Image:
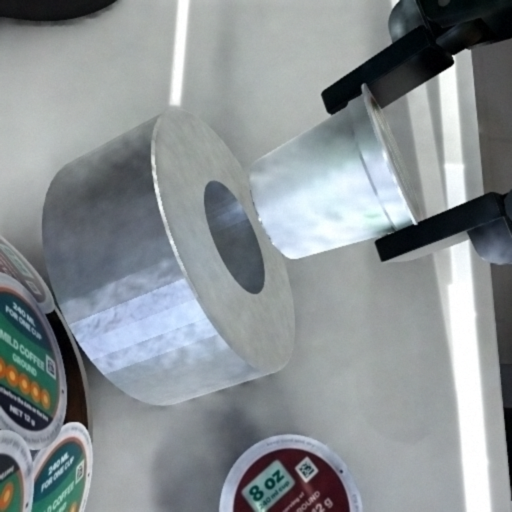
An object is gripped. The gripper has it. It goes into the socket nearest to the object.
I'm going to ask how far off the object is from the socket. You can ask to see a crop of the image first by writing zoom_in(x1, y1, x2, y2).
zoom_in(170, 50, 460, 340)
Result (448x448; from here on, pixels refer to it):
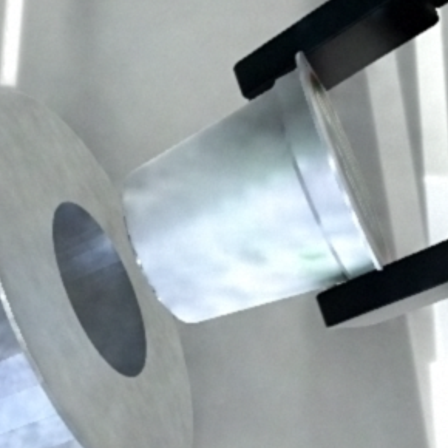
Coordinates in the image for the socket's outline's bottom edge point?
(139, 374)
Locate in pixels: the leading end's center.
(157, 250)
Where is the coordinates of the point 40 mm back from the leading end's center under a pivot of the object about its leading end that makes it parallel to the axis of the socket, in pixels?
(329, 176)
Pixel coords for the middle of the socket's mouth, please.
(102, 288)
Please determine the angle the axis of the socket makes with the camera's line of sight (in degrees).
70°
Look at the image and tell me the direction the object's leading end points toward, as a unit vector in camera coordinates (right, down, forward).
[-0.86, 0.34, 0.38]
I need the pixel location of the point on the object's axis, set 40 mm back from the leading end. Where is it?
(328, 177)
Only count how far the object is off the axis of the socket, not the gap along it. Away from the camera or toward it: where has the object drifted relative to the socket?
Away from it
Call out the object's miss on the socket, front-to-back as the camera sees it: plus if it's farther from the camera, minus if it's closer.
+6 mm
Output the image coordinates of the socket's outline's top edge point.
(66, 201)
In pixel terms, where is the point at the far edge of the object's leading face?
(179, 241)
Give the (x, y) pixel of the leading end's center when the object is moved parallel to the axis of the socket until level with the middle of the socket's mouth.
(105, 272)
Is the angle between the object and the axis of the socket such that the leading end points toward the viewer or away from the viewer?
Away
